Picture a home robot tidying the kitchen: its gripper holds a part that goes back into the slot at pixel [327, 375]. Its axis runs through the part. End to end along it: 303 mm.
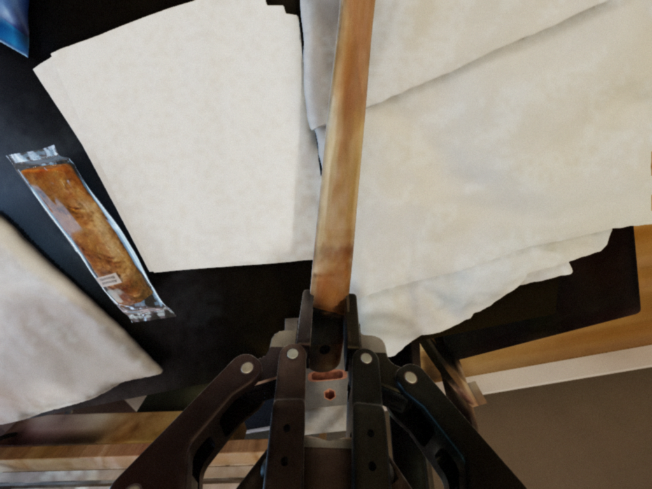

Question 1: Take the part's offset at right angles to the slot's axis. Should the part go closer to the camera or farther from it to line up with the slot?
Farther

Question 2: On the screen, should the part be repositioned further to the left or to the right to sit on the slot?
It should be repositioned further to the right.

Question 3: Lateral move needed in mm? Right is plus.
4 mm

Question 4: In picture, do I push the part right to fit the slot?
Yes

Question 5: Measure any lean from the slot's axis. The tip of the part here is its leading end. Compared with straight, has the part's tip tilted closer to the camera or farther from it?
Closer to the camera.

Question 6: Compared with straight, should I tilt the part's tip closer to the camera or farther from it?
Farther from the camera.

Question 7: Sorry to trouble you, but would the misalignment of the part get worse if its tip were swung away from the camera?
No

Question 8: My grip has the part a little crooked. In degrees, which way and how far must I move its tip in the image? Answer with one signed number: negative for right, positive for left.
-3.1°

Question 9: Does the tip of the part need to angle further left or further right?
Further right
